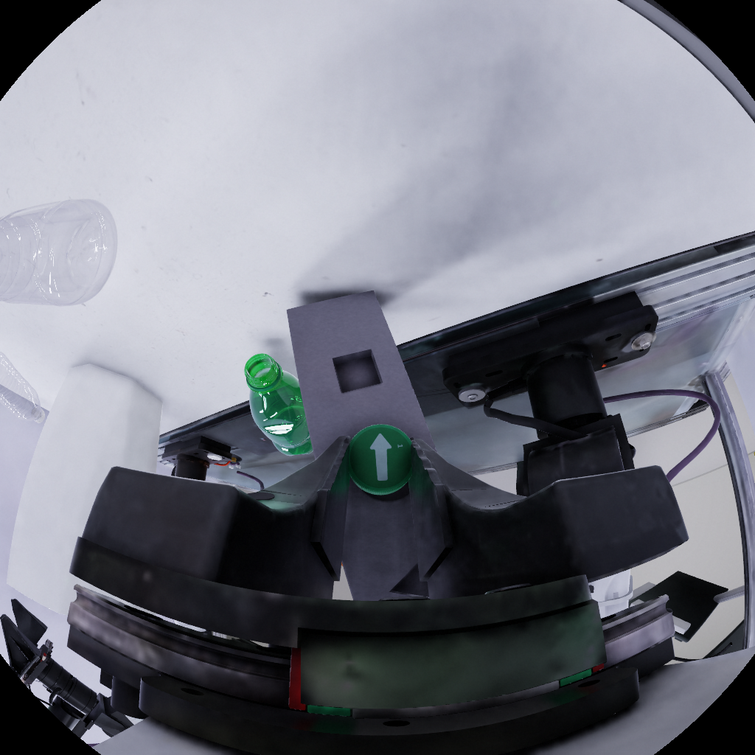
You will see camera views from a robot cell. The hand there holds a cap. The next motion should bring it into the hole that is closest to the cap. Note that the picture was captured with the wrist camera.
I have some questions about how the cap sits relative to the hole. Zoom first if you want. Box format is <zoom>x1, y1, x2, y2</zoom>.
<zoom>310, 400, 480, 570</zoom>
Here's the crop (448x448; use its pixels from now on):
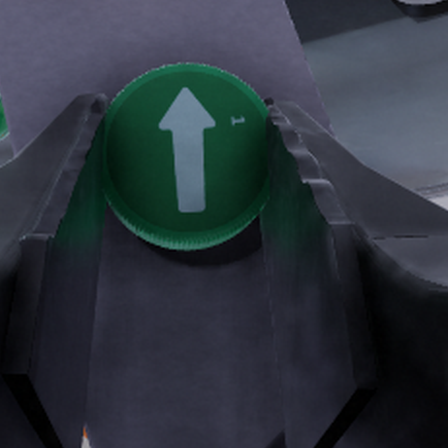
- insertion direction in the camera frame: [-0.01, 0.50, 0.87]
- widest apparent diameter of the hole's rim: 178 px
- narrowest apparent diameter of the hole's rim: 171 px
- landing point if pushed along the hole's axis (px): (184, 185)
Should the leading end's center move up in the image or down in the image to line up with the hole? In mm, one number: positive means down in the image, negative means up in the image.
-1.2
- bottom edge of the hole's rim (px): (205, 267)
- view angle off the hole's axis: 14 degrees
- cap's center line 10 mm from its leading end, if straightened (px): (187, 147)
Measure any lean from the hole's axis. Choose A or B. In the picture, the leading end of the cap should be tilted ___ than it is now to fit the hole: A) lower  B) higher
A
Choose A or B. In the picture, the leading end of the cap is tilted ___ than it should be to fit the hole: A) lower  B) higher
B
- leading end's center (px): (186, 163)
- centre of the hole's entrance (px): (204, 179)
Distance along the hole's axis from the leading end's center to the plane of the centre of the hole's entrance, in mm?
Hard to tell when looking along the axis: roughly 12 to 29 mm. A side view would help.
